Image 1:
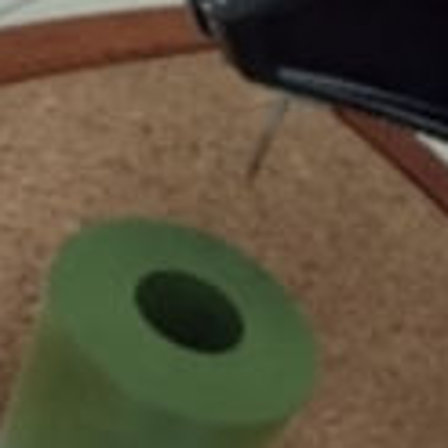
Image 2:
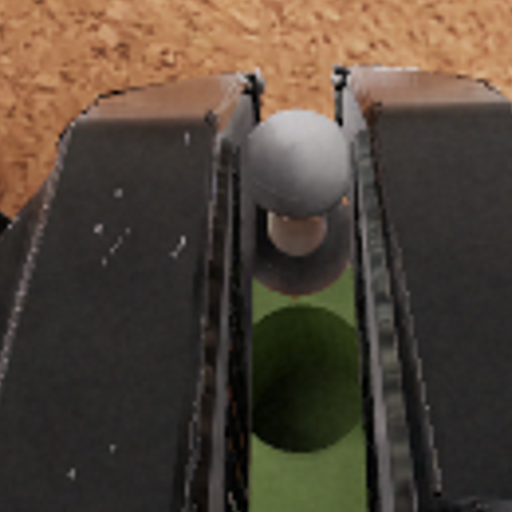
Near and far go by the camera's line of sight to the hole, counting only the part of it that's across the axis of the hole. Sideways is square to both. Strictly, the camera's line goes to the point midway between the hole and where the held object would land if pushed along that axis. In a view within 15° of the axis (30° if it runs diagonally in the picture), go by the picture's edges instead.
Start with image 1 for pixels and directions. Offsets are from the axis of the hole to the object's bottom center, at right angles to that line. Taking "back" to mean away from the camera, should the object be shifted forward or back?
forward
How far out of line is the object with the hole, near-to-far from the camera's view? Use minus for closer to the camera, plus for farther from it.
+1 mm
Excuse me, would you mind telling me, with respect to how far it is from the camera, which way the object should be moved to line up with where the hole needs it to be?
Nearer the camera
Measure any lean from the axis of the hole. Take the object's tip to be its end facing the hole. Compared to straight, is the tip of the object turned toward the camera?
Yes
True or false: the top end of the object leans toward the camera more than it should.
False
